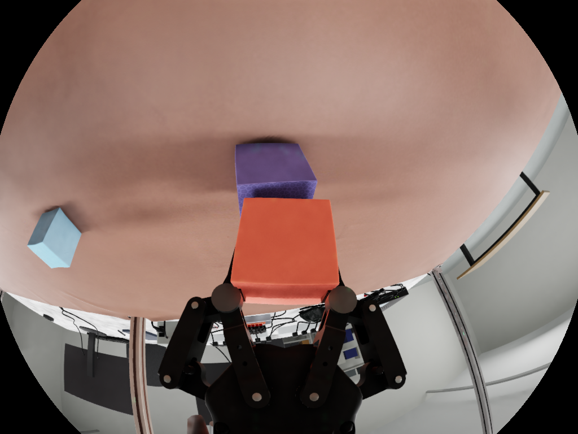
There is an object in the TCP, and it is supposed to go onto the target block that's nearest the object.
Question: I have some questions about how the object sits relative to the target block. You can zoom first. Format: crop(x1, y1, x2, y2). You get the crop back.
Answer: crop(170, 150, 380, 360)
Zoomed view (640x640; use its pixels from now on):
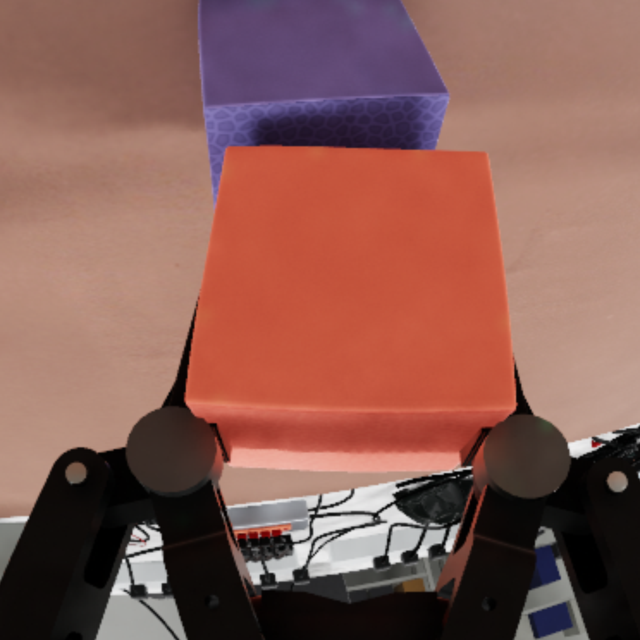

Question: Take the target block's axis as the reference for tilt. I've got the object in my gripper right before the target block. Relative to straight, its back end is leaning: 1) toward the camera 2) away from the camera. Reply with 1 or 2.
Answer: 2

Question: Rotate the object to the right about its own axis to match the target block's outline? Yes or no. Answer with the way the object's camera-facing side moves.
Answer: Yes

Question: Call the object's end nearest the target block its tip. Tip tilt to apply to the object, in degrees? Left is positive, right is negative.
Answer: +12°

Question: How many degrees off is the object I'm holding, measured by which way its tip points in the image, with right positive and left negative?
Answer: 12°

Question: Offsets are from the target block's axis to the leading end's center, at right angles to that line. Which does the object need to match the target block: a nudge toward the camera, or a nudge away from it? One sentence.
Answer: It needs a nudge toward the camera.

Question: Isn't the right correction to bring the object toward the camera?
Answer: Yes
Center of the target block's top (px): (324, 187)
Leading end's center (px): (350, 219)
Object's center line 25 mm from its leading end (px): (349, 305)
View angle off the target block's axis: 48°
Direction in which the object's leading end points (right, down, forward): [0.00, -0.82, 0.57]
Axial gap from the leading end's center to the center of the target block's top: 0.0097 m
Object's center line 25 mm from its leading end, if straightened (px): (369, 298)
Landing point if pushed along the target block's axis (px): (343, 192)
